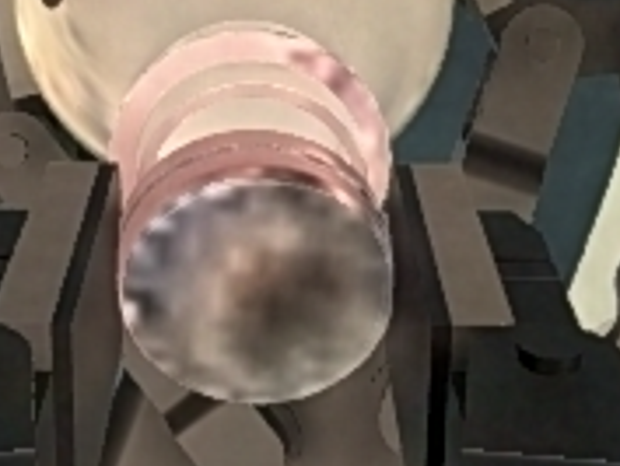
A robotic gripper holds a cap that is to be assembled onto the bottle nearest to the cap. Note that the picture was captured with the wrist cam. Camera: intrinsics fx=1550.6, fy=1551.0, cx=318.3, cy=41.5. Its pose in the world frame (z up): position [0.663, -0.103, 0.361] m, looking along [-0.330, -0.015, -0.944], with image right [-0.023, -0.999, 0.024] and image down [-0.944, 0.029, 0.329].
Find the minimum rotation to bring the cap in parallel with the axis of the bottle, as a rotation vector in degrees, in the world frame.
[0, 5, 0]
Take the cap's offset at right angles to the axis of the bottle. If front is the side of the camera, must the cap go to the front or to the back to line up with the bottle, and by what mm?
To the front, 3.9 mm.
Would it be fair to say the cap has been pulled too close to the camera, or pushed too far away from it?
pushed
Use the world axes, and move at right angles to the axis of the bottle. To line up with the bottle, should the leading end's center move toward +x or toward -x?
+x
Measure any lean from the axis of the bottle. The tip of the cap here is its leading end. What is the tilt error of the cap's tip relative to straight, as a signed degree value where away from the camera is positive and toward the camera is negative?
-5°
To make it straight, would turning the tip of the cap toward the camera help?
No
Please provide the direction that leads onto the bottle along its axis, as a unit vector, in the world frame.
[0.00, 0.00, -1.00]
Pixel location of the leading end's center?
[253, 249]
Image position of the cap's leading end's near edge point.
[258, 127]
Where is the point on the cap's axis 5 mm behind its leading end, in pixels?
[252, 275]
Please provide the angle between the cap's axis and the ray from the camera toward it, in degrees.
32
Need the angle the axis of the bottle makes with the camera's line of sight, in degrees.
25
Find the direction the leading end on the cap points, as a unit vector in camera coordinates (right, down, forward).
[-0.03, -0.41, 0.91]
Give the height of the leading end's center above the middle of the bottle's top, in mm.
5.5
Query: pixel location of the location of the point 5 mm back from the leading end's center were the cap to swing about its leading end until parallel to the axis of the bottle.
[252, 272]
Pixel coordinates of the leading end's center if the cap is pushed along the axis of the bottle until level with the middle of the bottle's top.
[254, 225]
